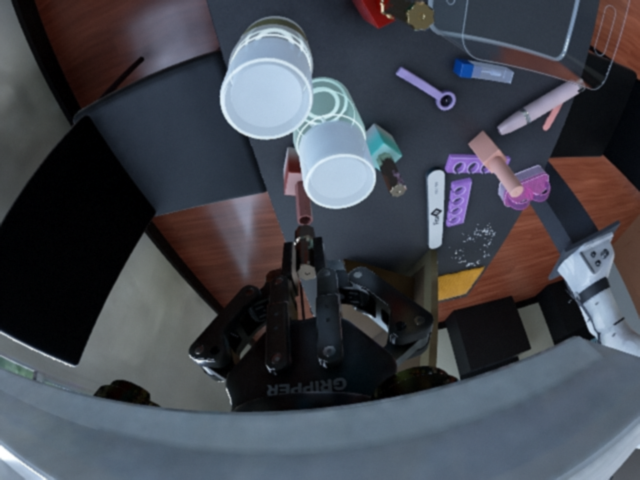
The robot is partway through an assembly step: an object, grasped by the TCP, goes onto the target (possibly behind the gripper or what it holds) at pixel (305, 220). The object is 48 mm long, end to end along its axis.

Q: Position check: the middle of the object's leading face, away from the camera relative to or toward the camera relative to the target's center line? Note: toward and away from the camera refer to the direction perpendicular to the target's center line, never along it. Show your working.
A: Leading end at [305, 232], target at [305, 220]
Gap along the axis ≈ 9.9 mm
Pushed straight on, it lands at [304, 223]
Its miss has a component of 3.0 px away from the camera
Scale that way ≈ 0.77 px/mm
Offset = 3.0 / 0.77 = 3.9 mm
Answer: away

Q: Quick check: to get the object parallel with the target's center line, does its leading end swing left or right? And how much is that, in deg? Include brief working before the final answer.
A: Leading end at [305, 232]
30 mm back along its center line: [306, 256]
If it were straight, that would be at [307, 263]
The difference has a component of 0.6 px left
At about 1.32 px/mm, that's 0.6 / 1.32 = 0.5 mm
Its rear end leans asin(0.5 / 30) = 1° that way, so its leading end points right
Answer: left, 1°

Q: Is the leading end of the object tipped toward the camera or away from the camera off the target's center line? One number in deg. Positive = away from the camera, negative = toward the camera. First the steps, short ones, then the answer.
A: If it were straight, the object would be seen about 51° from end-on
It's seen about 36° from end-on
Its rear end leans 51 - 36 = 15° toward the camera, so its leading end points away from the camera
Answer: 15

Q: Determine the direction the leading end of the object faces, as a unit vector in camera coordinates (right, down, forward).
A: [-0.08, -0.61, 0.79]
